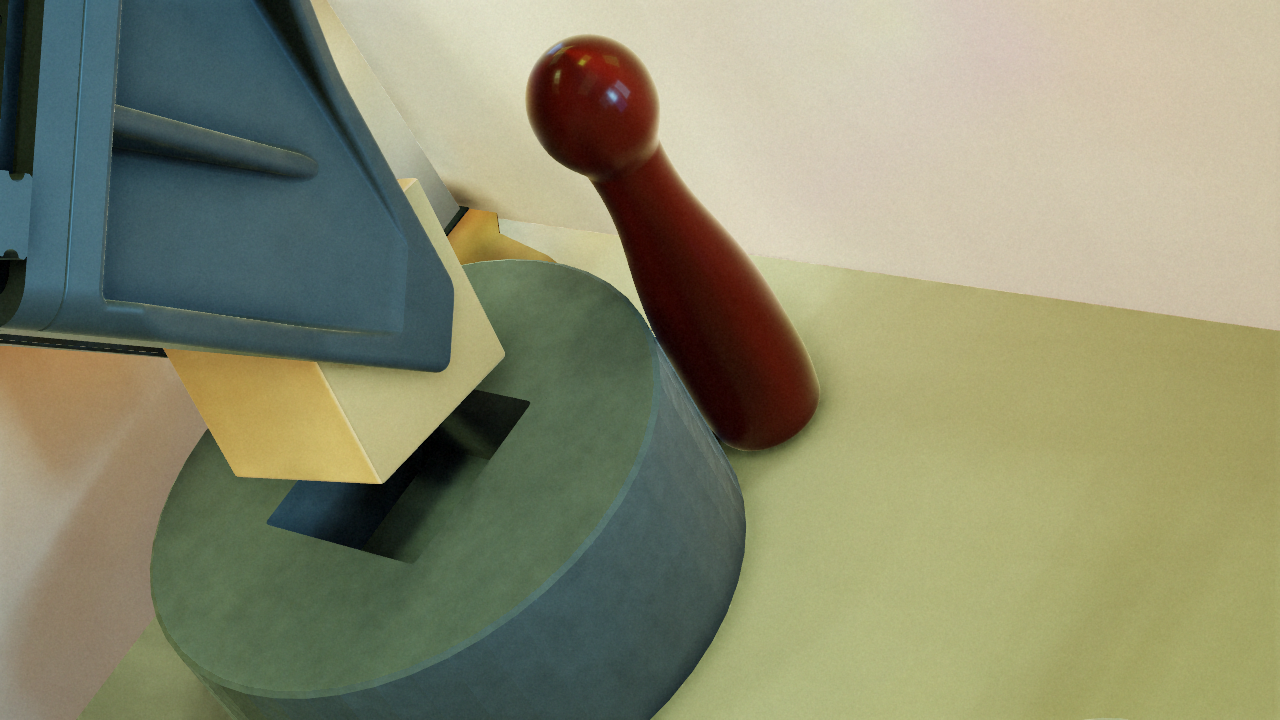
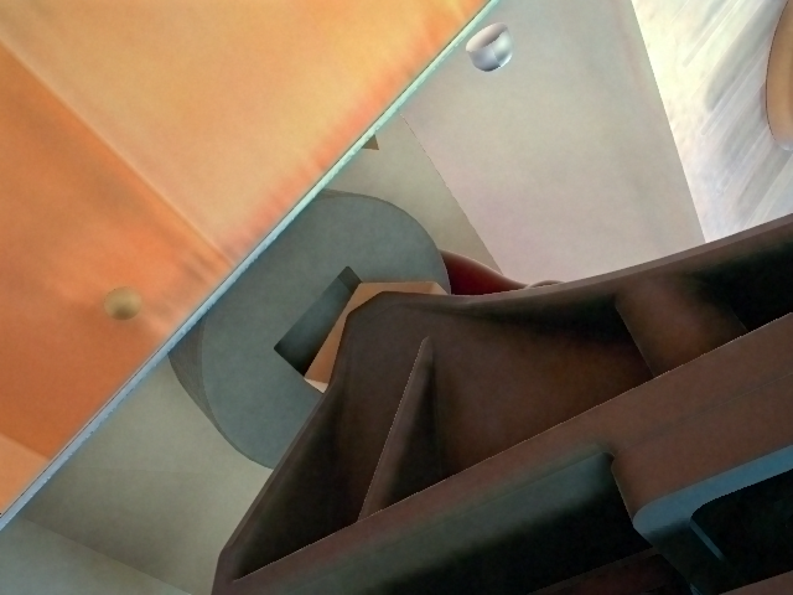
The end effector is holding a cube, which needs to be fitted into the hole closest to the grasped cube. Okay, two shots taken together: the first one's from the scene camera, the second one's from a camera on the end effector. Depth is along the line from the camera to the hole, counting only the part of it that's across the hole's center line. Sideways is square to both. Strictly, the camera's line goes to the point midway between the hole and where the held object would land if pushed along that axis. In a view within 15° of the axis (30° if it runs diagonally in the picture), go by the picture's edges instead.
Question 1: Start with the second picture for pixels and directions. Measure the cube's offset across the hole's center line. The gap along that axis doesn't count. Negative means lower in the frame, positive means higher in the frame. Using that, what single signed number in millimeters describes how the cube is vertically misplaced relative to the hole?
-1 mm

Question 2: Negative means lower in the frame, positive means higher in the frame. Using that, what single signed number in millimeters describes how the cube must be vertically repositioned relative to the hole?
+1 mm

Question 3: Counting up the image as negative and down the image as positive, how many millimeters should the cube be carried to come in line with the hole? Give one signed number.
-1 mm

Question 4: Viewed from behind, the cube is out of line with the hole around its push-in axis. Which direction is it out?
Counterclockwise

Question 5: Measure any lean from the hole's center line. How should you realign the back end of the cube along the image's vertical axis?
Tilt it down

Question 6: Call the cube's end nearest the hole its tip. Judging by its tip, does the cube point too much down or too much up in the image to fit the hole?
down

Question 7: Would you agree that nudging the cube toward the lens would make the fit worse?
No

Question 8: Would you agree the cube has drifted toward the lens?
No
